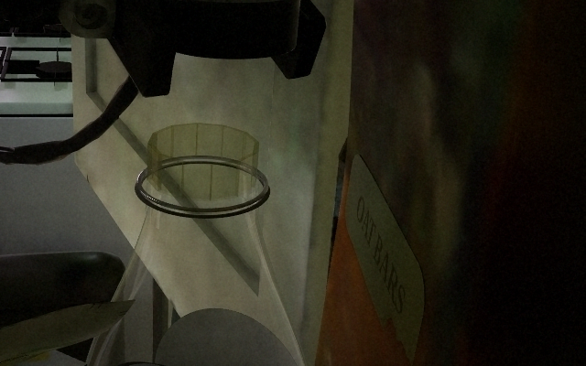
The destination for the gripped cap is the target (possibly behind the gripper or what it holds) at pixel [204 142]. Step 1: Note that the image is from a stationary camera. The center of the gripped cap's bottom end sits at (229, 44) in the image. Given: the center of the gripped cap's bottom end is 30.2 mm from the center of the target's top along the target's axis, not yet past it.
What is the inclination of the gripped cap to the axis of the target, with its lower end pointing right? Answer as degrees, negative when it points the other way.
0.7
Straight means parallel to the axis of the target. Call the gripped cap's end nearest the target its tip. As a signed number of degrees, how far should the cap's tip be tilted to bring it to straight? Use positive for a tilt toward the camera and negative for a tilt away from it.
-3.4°
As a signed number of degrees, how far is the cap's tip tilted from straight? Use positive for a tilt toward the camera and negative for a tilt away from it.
+3.4°
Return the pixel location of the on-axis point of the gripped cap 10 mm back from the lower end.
(229, 9)
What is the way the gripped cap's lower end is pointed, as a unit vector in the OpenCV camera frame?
[-0.05, 0.93, 0.36]
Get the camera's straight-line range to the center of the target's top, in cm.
26.3 cm
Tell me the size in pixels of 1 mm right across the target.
3.4
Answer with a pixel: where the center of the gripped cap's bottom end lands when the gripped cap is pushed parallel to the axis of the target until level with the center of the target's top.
(225, 142)
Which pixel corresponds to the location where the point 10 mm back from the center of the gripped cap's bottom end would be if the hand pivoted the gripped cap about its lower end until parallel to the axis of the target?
(230, 10)
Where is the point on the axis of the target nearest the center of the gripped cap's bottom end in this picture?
(207, 43)
